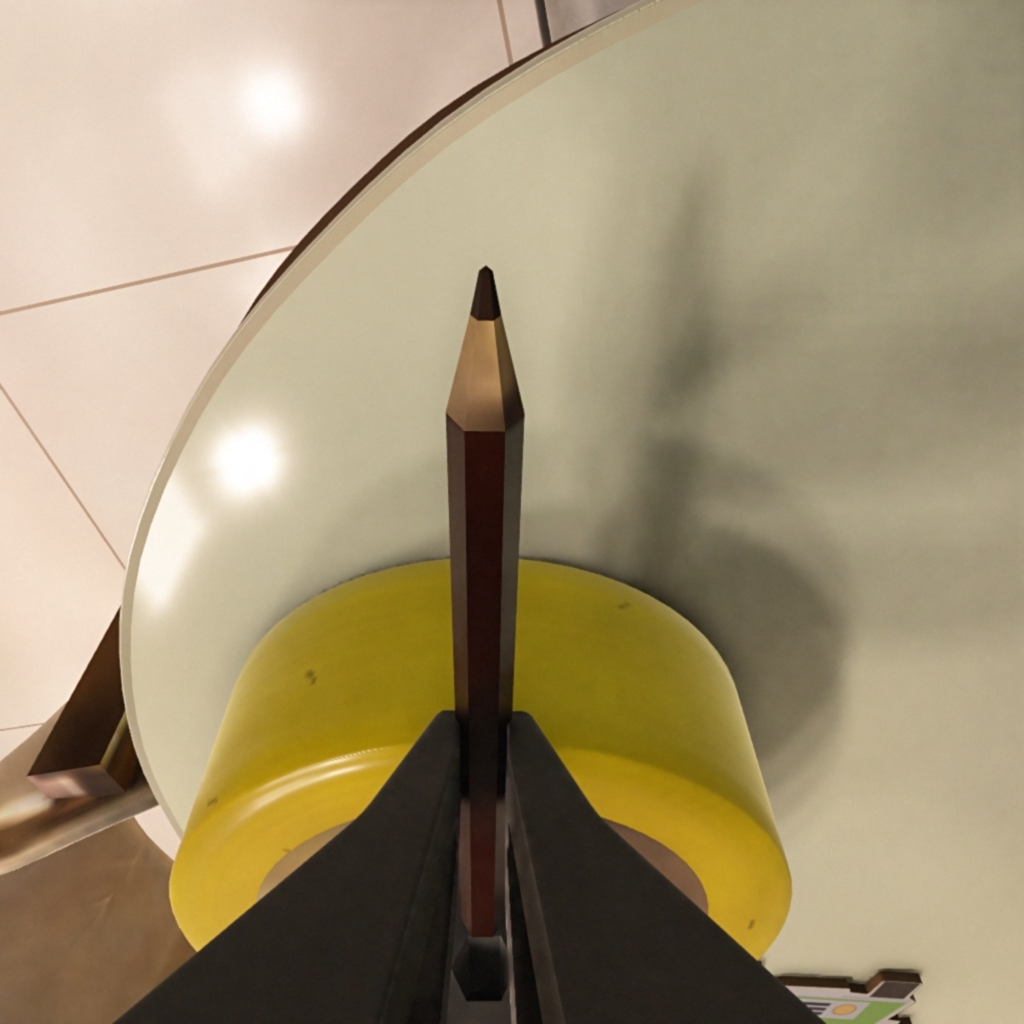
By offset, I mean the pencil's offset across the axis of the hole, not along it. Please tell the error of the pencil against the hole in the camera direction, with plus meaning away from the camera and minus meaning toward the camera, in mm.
+5.0 mm
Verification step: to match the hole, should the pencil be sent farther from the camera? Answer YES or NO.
NO
